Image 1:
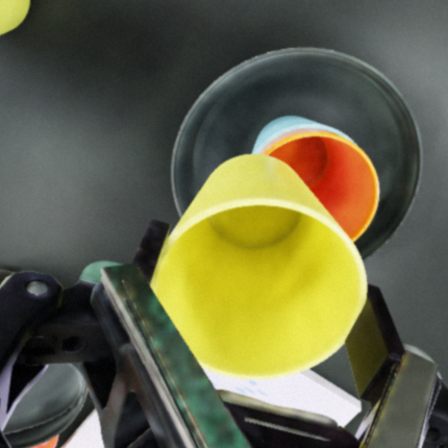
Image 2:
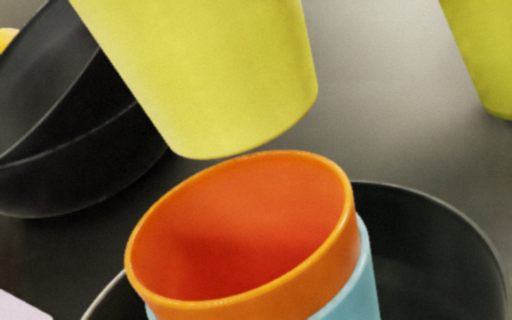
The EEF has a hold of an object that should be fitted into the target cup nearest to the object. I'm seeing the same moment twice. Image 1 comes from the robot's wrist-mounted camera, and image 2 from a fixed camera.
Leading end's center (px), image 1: [253, 202]
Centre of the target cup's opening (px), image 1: [312, 199]
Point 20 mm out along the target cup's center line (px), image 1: [318, 213]
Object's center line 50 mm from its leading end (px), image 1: [256, 251]
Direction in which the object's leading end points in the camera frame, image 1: [-0.02, -0.40, 0.92]
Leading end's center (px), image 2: [243, 115]
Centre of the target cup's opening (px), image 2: [235, 220]
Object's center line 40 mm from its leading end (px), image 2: [199, 12]
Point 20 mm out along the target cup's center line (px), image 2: [214, 171]
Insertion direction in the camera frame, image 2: [0.32, 0.80, 0.51]
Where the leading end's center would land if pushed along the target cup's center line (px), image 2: [259, 157]
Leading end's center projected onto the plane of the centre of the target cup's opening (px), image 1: [252, 190]
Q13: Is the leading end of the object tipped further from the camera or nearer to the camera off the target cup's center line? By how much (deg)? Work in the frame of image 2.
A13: Nearer, 2 degrees
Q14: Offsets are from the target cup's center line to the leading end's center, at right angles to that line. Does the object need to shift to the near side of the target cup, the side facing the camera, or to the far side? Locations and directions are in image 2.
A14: near
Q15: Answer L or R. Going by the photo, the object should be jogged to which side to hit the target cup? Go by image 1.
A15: R
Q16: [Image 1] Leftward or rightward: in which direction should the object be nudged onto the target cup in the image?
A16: Rightward
